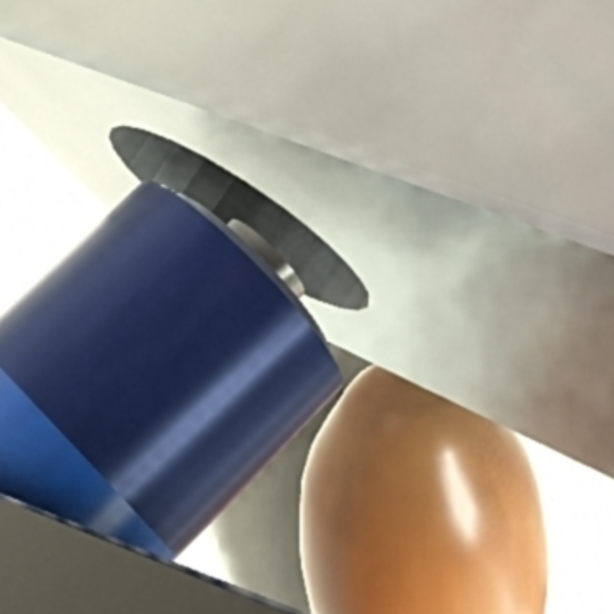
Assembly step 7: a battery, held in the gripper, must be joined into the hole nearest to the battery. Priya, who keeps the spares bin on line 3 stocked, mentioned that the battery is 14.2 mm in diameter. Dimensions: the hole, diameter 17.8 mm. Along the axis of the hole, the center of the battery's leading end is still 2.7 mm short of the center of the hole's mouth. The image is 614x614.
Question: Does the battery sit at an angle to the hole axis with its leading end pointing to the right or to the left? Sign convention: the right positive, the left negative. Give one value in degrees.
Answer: 12
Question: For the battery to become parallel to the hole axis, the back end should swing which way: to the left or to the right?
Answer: right
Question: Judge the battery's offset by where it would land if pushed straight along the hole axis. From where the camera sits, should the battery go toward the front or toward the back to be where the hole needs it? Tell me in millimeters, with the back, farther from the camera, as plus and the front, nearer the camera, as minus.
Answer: +9 mm
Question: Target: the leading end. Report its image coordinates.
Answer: (267, 256)
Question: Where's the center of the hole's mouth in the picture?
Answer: (236, 220)
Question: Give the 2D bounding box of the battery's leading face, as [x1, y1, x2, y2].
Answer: [184, 169, 354, 343]
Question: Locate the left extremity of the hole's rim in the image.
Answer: (108, 133)
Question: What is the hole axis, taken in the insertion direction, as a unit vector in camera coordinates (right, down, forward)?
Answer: [0.55, -0.79, 0.27]
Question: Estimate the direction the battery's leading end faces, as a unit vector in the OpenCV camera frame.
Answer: [0.71, -0.66, 0.24]
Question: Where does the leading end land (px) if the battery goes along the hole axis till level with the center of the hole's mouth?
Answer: (295, 214)
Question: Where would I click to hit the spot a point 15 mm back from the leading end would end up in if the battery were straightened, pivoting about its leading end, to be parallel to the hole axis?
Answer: (96, 515)
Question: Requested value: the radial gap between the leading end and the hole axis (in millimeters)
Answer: 9 mm
